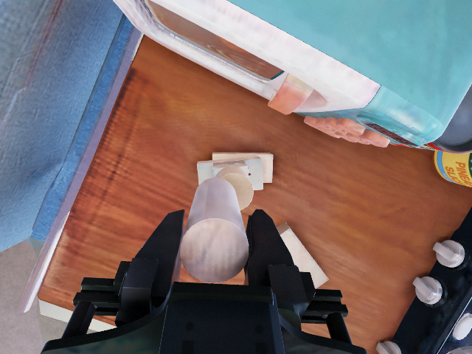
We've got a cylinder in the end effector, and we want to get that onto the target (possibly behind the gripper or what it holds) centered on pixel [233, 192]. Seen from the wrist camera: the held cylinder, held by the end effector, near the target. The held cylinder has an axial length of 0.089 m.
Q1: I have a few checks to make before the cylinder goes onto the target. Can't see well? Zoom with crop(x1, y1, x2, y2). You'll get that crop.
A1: crop(170, 130, 310, 270)
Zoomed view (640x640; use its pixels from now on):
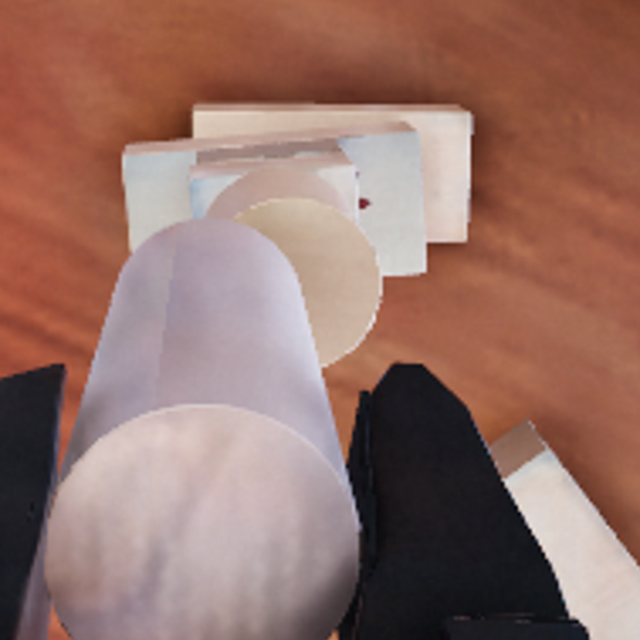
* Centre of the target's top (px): (291, 287)
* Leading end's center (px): (207, 309)
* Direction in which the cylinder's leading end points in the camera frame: [-0.06, -0.19, 0.98]
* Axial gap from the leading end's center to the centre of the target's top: 4 mm
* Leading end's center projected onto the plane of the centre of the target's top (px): (207, 303)
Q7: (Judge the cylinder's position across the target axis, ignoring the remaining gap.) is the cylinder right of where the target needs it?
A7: no
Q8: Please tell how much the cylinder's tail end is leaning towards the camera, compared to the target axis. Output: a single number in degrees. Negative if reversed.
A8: 1
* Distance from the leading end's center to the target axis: 14 mm
